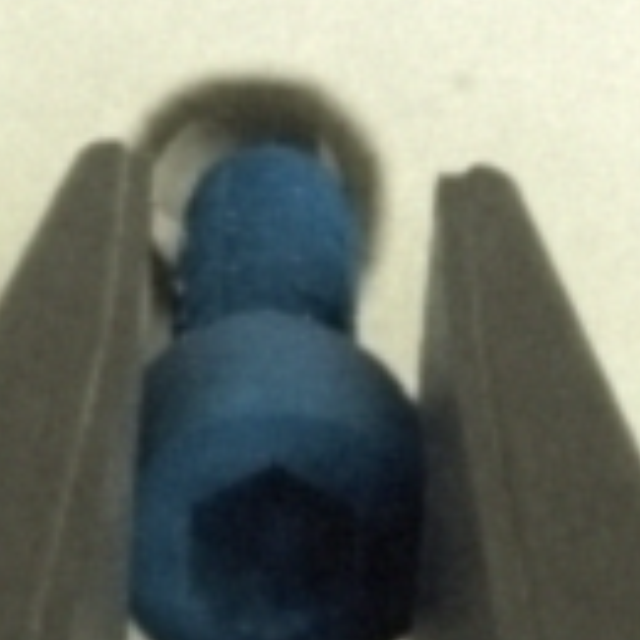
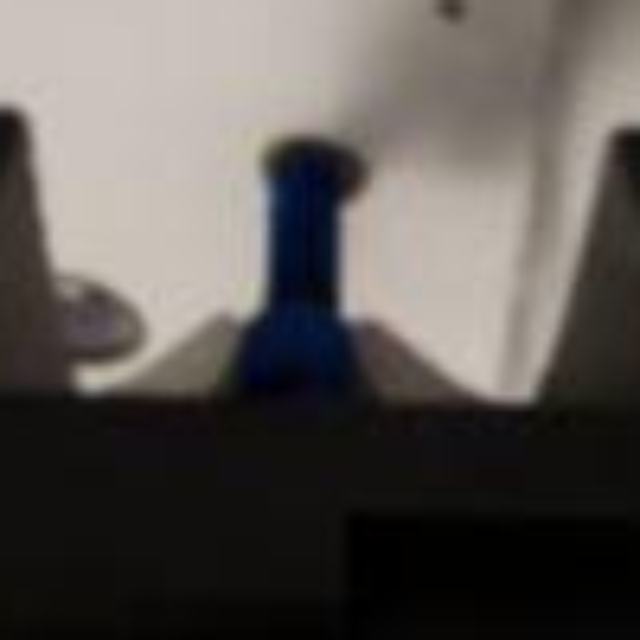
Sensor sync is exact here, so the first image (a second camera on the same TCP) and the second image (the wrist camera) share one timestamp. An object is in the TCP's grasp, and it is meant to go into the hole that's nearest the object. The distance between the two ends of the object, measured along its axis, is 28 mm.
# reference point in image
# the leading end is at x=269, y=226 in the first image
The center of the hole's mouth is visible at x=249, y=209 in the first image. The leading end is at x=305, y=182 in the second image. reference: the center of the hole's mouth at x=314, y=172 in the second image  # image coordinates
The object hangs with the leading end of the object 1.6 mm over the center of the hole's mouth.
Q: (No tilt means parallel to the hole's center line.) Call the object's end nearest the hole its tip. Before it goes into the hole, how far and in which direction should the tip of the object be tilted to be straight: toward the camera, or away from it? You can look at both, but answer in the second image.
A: 9° toward the camera

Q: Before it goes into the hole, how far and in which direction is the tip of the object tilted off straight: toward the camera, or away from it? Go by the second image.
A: 9° away from the camera

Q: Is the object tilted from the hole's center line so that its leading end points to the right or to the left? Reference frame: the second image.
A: Left

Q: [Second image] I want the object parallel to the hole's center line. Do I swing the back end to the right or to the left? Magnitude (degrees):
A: Left, 5°
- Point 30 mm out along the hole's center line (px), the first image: x=338, y=455
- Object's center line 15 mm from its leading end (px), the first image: x=271, y=392
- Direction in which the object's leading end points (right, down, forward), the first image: [-0.02, -0.46, 0.89]
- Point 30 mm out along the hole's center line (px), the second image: x=271, y=448
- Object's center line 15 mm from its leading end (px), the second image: x=300, y=298
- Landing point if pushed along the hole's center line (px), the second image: x=307, y=170
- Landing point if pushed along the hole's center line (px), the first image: x=265, y=216

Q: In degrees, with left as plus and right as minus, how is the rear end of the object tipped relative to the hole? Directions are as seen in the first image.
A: +9°
